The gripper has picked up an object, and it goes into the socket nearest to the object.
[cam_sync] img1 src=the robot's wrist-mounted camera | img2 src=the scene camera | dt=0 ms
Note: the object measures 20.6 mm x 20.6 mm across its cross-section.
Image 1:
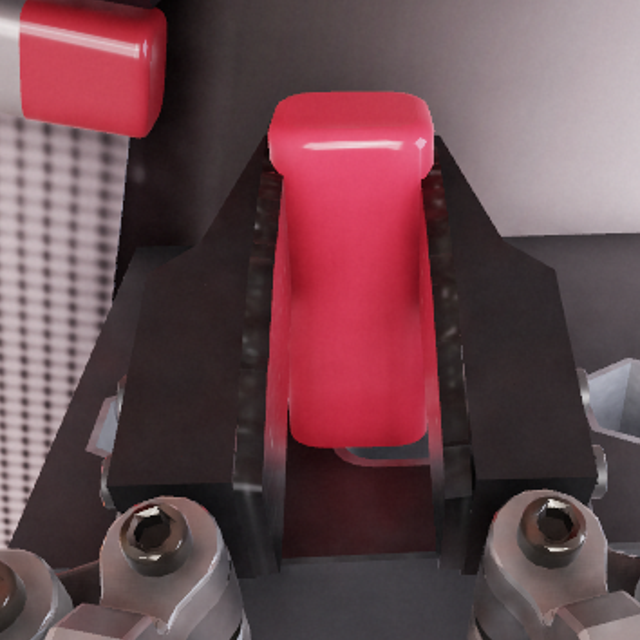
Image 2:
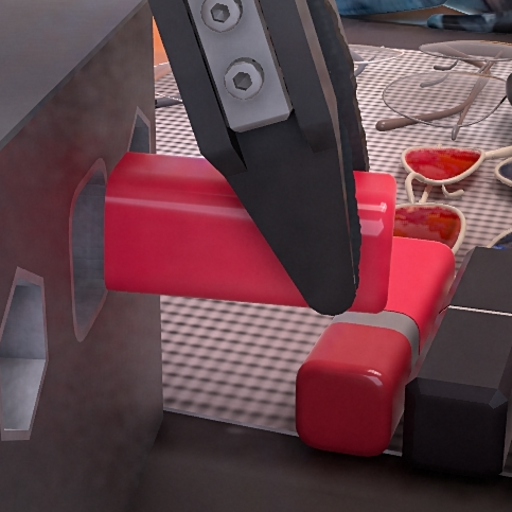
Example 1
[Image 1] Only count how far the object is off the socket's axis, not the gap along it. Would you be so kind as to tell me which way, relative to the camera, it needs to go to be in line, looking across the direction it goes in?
Away from the camera
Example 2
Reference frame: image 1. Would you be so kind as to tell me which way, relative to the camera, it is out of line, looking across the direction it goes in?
Toward the camera
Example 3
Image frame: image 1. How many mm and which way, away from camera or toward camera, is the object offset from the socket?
2.1 mm toward the camera.
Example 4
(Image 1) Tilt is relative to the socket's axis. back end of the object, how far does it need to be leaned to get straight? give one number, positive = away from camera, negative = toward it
-2°
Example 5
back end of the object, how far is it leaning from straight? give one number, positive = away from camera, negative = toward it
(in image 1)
+2°
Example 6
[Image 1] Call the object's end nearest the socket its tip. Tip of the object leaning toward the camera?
Yes
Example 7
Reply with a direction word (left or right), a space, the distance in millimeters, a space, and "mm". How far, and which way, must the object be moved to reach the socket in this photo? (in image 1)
right 8.4 mm
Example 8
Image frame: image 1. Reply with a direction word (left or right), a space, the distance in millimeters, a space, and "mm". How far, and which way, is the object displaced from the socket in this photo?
left 8.4 mm
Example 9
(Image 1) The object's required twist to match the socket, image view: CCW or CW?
CCW
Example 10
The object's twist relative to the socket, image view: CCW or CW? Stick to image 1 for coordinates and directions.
CW
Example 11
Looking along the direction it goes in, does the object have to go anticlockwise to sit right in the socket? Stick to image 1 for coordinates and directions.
Yes
